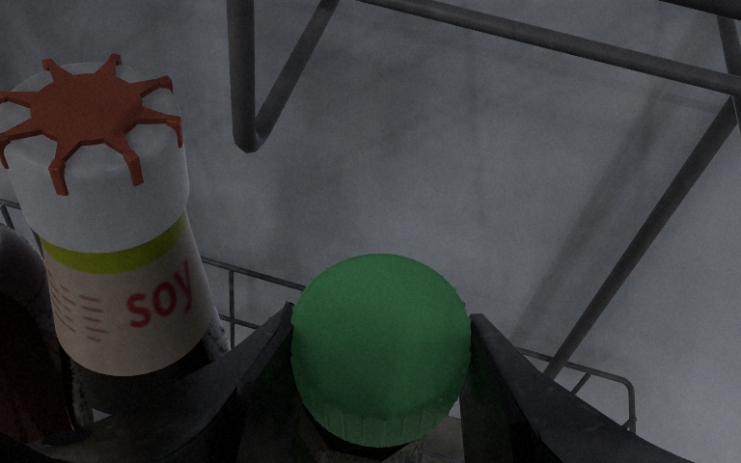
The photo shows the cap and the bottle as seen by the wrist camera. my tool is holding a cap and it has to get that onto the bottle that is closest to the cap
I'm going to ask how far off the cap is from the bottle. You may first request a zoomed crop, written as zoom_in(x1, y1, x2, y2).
zoom_in(260, 183, 540, 463)
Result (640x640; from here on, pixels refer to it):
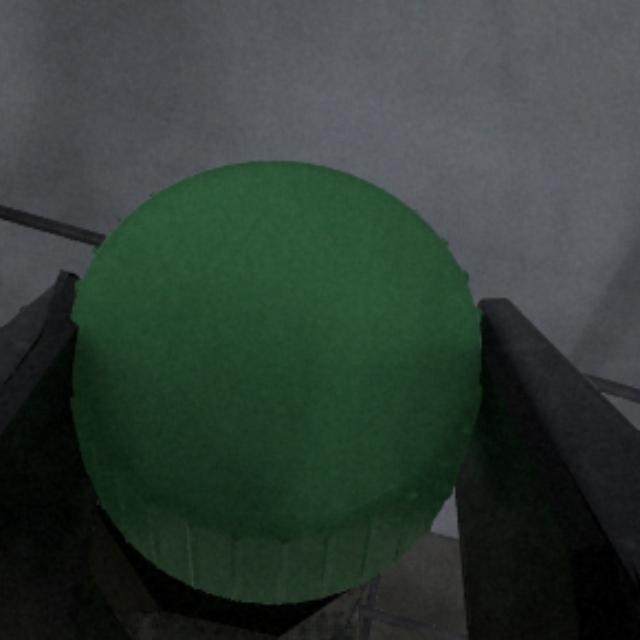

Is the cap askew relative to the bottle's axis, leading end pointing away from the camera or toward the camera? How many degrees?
Away, 6°

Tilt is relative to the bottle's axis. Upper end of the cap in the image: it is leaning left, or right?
left
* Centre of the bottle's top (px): (246, 489)
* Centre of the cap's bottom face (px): (271, 413)
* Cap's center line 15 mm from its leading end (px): (274, 340)
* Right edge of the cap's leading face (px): (462, 463)
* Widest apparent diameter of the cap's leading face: 386 px
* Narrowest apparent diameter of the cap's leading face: 358 px
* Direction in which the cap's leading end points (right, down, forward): [-0.01, 0.59, 0.81]
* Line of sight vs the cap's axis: 24°
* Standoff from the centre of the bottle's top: 18 mm
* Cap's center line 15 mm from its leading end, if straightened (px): (296, 330)
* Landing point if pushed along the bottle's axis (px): (247, 497)
